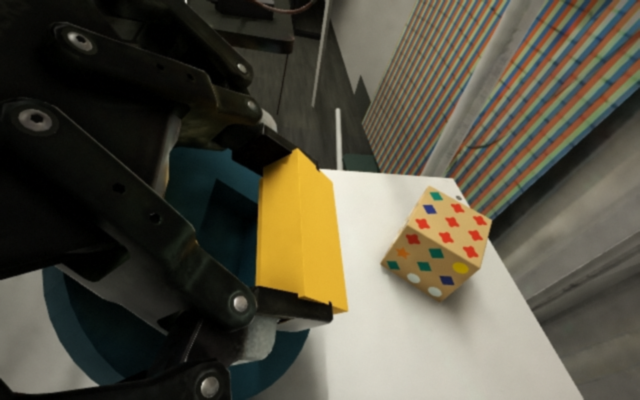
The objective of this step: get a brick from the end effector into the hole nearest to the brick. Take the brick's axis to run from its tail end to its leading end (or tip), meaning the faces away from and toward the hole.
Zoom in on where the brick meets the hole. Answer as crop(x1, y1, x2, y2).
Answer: crop(140, 110, 400, 370)
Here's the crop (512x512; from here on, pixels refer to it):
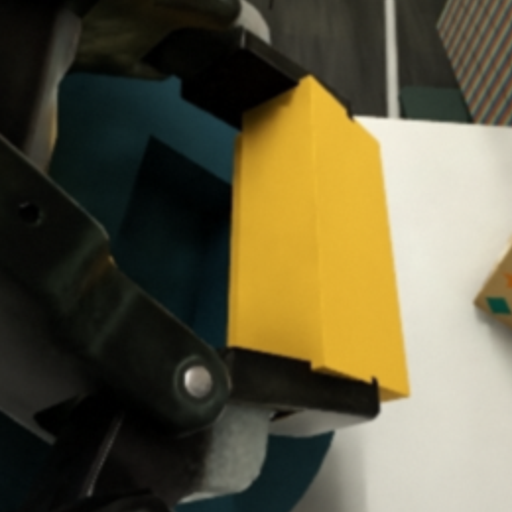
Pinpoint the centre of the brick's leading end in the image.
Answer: (268, 260)
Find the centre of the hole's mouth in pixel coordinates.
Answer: (177, 270)
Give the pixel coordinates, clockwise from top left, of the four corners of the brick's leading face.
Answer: (233, 129), (298, 176), (306, 402), (224, 381)
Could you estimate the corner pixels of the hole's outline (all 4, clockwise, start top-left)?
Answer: (150, 134), (247, 195), (208, 430), (68, 386)
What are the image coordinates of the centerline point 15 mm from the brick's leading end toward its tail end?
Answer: (323, 241)
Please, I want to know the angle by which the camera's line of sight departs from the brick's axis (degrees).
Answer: 56.3
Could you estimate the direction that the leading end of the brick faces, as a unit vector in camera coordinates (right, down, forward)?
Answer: [-0.86, 0.33, 0.40]
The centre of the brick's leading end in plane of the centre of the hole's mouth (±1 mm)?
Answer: no
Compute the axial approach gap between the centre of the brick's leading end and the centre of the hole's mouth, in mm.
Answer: 20
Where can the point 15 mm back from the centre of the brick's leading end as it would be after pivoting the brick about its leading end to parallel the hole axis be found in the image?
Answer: (316, 236)
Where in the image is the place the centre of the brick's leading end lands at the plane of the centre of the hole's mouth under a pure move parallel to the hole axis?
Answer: (211, 288)
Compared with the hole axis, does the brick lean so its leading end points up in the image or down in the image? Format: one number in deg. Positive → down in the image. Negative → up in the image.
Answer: -6.7
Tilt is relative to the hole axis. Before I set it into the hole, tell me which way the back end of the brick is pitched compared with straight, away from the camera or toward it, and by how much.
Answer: Away from the camera by 7.3°
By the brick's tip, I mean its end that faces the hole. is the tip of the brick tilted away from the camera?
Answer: no
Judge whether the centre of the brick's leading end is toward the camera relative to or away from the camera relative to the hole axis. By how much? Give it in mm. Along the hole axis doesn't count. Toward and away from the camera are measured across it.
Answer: 7 mm away
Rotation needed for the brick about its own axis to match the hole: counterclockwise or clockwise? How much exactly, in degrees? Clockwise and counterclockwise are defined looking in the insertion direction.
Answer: 9.3° clockwise
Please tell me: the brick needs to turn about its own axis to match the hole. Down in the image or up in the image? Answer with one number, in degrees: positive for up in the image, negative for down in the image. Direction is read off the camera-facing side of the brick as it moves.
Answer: 9.3
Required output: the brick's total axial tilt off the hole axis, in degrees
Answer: 9.9
